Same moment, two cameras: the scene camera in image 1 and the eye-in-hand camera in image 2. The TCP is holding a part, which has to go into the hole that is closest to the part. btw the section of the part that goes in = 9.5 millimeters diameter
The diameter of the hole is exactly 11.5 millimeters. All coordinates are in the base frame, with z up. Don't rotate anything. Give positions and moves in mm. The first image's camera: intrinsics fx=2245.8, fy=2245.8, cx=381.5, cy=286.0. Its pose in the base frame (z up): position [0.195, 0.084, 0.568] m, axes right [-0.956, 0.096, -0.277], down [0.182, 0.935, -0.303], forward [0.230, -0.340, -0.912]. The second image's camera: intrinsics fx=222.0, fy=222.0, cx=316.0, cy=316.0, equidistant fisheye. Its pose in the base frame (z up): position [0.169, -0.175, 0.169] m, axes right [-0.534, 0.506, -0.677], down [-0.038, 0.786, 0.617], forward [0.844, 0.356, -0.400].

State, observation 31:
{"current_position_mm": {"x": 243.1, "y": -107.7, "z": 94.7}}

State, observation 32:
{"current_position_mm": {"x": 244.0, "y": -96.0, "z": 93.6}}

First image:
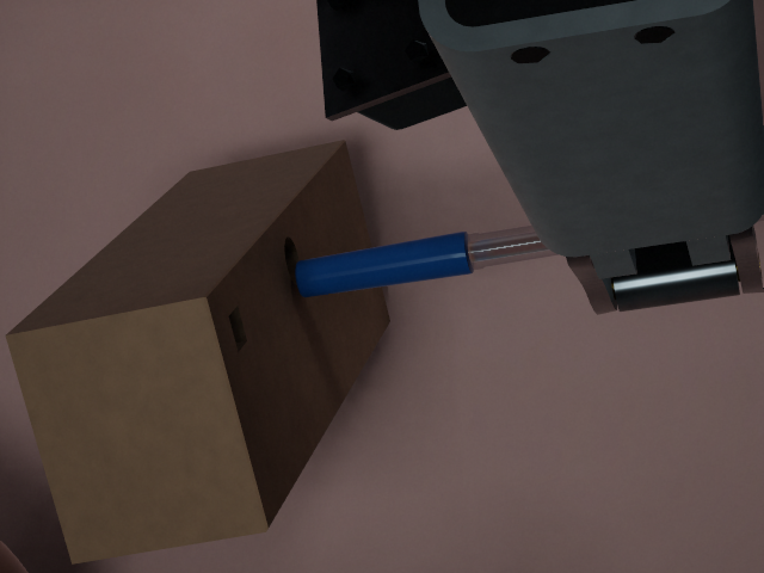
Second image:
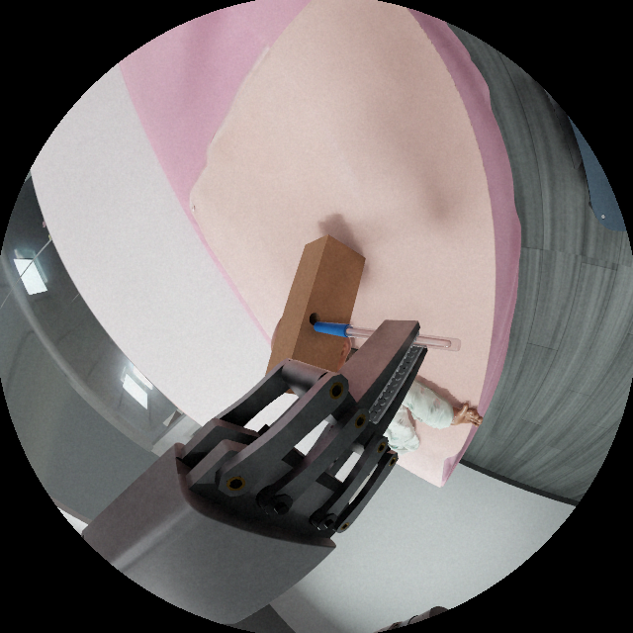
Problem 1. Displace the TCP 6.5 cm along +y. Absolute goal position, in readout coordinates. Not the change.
{"x": 244.0, "y": -31.0, "z": 93.6}
